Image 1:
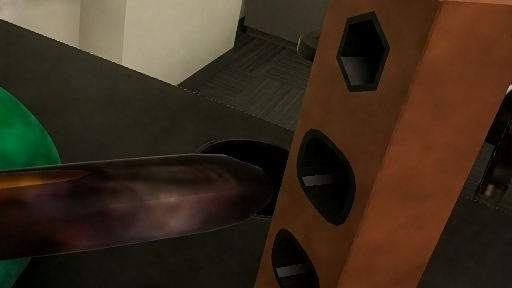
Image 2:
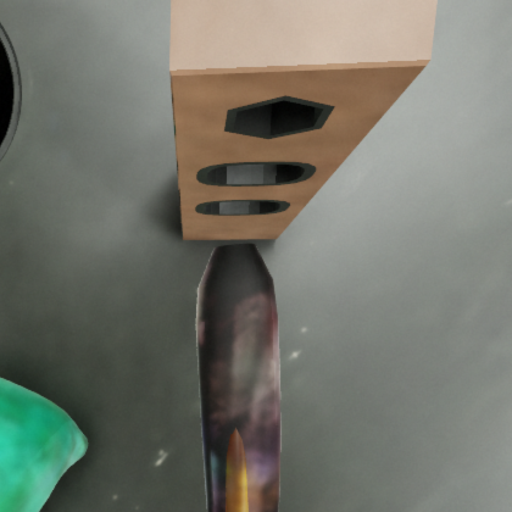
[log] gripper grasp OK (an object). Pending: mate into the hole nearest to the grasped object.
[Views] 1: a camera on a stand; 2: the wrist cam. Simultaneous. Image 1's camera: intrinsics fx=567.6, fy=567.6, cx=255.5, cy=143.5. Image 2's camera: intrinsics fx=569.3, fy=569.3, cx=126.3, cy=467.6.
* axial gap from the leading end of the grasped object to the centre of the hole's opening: 16.3 mm
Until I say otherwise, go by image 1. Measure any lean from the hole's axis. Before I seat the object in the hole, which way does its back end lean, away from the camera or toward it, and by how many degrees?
Toward the camera, by 4 degrees.
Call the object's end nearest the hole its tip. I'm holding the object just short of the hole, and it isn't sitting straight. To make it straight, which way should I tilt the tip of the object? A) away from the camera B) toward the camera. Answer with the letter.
B
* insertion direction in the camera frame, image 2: [0.01, -0.98, -0.22]
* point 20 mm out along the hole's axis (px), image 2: (250, 259)
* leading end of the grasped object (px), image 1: (263, 185)
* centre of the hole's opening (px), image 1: (323, 176)
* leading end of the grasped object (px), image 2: (234, 246)
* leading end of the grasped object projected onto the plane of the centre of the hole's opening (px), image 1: (313, 179)
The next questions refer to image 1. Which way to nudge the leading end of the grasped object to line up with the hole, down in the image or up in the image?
up
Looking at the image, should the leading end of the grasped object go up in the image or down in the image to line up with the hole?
up
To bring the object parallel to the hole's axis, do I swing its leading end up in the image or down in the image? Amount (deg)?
1 degree up
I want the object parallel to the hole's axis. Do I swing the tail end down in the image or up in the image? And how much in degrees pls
1 degree down
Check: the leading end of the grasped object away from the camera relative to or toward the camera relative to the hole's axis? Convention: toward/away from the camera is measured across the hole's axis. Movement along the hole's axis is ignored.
away
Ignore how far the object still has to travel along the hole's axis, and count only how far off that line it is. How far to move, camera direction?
5.5 mm toward the camera.
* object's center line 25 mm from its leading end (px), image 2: (234, 343)
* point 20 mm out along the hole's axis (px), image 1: (259, 182)
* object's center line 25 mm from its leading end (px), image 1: (178, 192)
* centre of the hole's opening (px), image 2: (254, 174)
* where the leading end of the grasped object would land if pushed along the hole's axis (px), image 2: (237, 179)
